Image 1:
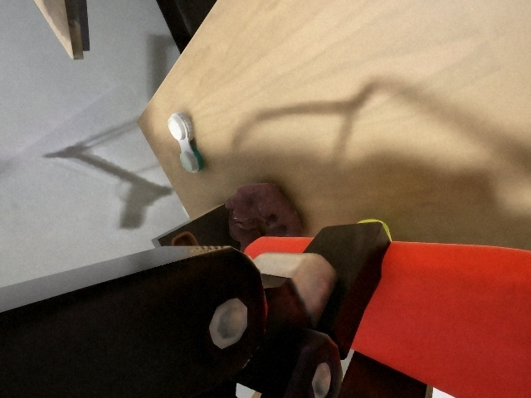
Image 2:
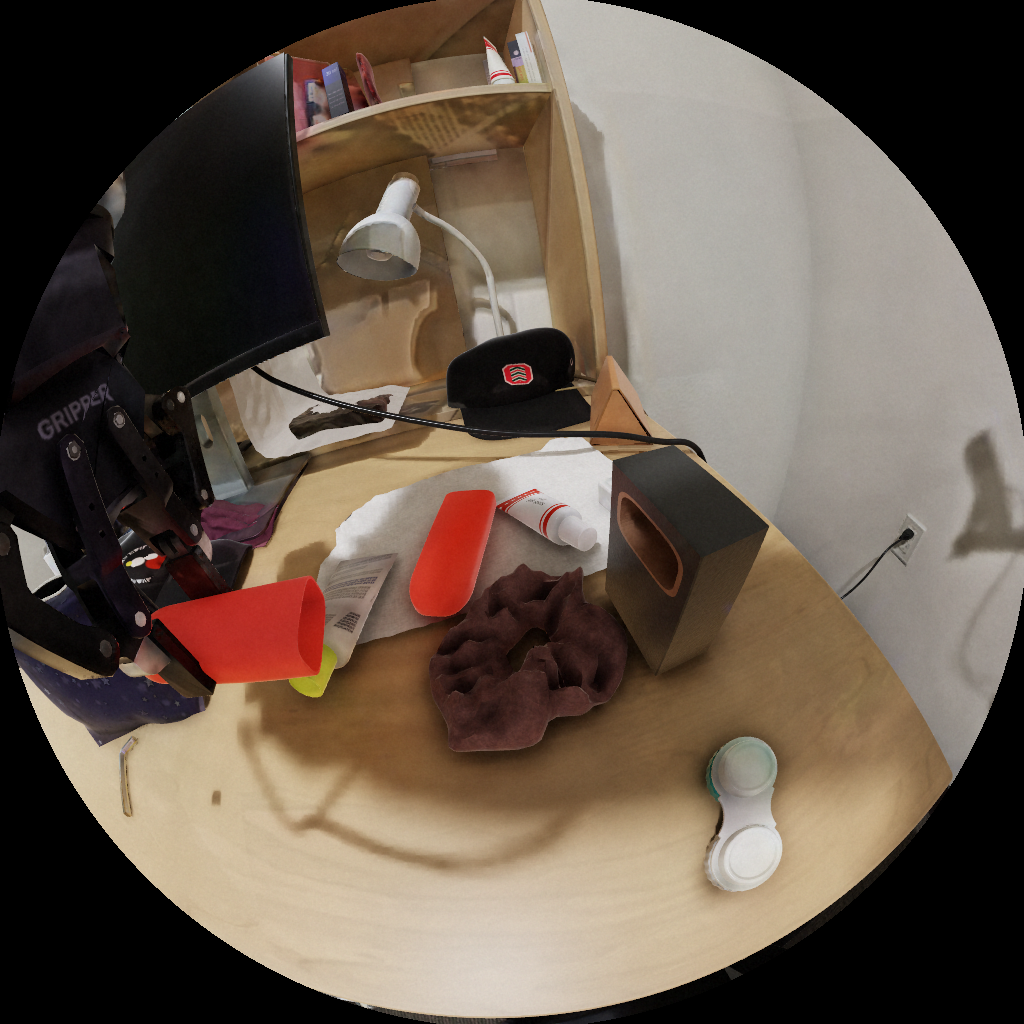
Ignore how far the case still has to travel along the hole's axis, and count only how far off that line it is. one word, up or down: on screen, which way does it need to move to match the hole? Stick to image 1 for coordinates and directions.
up
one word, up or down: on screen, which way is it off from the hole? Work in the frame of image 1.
down
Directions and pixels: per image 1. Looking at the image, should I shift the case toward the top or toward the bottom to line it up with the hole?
Shift it toward the top of the image.
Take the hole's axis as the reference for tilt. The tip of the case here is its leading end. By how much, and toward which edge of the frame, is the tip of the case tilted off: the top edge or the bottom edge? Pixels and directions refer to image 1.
3° toward the top edge
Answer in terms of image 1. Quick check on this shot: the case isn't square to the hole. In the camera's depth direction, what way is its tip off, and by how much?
Away from the camera, 3°
